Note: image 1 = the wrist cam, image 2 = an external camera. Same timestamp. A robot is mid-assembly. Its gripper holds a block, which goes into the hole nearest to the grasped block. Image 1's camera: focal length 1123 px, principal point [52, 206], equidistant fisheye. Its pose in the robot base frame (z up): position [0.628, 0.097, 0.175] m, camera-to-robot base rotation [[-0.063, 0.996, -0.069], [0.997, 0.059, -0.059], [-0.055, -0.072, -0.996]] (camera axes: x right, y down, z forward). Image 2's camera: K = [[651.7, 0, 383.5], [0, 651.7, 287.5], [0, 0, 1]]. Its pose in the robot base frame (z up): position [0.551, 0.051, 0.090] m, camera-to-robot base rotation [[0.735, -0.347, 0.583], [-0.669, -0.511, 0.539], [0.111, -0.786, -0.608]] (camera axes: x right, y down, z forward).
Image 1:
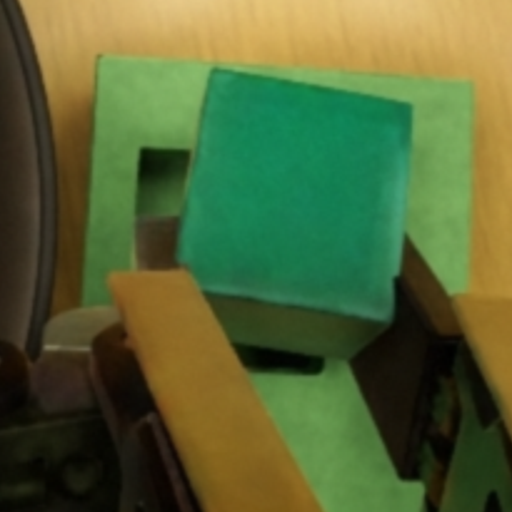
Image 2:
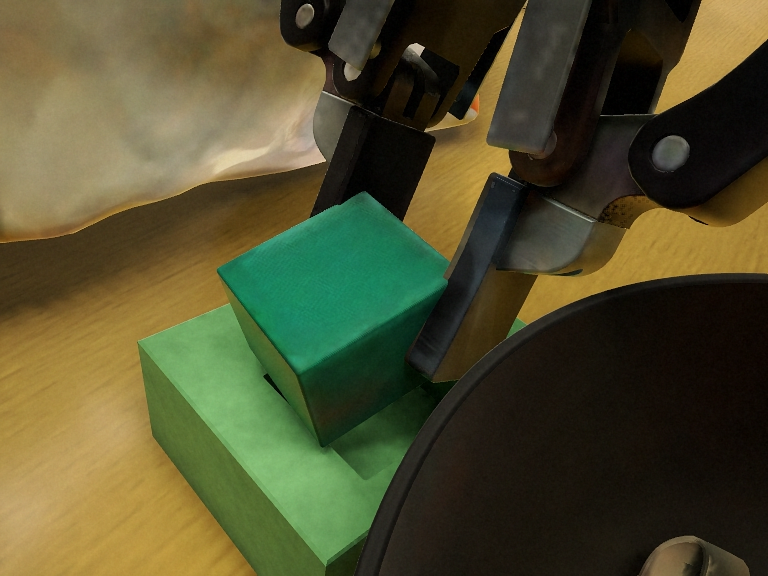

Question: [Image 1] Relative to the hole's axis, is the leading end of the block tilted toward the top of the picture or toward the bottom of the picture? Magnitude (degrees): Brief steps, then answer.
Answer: Leading end at [270, 244]
20 mm back along its center line: [292, 201]
If it were straight, that would be at [290, 238]
The difference has a component of 37.5 px toward the top of the picture
At about 7.01 px/mm, that's 37.5 / 7.01 = 5.3 mm
Its back end leans asin(5.3 / 20) = 15° that way, so its leading end points toward the bottom of the picture
=> 15 degrees down
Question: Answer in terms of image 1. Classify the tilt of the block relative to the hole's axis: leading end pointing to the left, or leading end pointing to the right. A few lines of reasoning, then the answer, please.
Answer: Leading end at [270, 244]
20 mm back along its center line: [292, 201]
If it were straight, that would be at [290, 238]
The difference has a component of 3.8 px to the right
At about 6.92 px/mm, that's 3.8 / 6.92 = 0.5 mm
Its back end leans asin(0.5 / 20) = 1° that way, so its leading end points to the left
=> Left
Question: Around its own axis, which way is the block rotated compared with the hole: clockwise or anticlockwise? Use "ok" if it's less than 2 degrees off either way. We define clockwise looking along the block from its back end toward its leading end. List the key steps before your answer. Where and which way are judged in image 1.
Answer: Across its leading end, its midline runs from [176, 226] to [363, 261]
Matched to the hole, that would run from [174, 238] to [364, 249]
So it's rolled about 7° clockwise
=> Clockwise
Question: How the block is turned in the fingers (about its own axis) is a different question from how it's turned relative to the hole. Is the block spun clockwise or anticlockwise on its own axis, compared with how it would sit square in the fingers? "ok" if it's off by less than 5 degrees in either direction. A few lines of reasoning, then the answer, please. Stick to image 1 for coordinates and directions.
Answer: Across its leading end, its midline runs from [176, 226] to [363, 261]
Square in the fingers, that would run from [174, 241] to [364, 246]
So it's rolled about 9° clockwise
=> Clockwise
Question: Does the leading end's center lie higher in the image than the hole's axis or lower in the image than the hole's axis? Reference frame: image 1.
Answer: Higher
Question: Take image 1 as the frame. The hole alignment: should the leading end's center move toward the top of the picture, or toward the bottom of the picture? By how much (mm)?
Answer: 2.7 mm down
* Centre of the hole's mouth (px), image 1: [231, 262]
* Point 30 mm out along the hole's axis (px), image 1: [254, 257]
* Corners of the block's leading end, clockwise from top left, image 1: [192, 130], [374, 163], [350, 364], [157, 329]
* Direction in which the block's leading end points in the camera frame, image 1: [0.03, 0.34, 0.94]
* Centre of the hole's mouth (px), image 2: [379, 384]
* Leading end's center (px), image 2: [355, 351]
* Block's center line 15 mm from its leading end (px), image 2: [344, 304]
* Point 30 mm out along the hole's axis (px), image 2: [396, 270]
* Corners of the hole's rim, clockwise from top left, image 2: [260, 375], [389, 310], [495, 393], [366, 483]
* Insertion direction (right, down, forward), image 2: [-0.11, 0.79, 0.61]
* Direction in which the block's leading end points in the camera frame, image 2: [0.10, 0.67, 0.74]
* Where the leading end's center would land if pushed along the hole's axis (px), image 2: [352, 375]
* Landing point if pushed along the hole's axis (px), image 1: [264, 245]
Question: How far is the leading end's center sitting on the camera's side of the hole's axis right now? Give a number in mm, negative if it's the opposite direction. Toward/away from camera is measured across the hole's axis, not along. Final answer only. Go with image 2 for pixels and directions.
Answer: -1.5
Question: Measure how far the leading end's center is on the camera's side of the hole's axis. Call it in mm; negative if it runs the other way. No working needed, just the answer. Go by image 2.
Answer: -1.5
